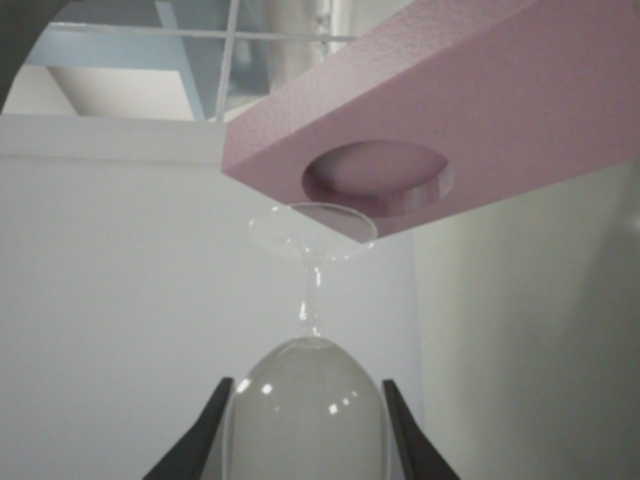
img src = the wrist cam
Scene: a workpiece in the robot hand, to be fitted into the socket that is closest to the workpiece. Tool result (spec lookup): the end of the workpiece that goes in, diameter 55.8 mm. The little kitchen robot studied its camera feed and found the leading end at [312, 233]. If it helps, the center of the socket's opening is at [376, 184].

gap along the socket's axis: 6 mm
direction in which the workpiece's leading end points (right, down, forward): [0.01, -0.91, 0.42]
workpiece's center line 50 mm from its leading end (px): [310, 348]
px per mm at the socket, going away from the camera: 1.4
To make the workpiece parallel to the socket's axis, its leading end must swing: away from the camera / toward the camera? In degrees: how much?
toward, 1°
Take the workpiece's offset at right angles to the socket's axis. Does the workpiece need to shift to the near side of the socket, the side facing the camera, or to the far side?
near
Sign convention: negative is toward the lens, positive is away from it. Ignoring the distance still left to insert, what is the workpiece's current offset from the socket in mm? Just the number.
32
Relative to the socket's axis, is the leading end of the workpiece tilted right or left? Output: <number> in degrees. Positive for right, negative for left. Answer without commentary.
-1
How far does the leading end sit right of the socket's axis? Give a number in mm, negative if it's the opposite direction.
-26
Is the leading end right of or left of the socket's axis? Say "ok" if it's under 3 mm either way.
left
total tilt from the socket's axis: 1°
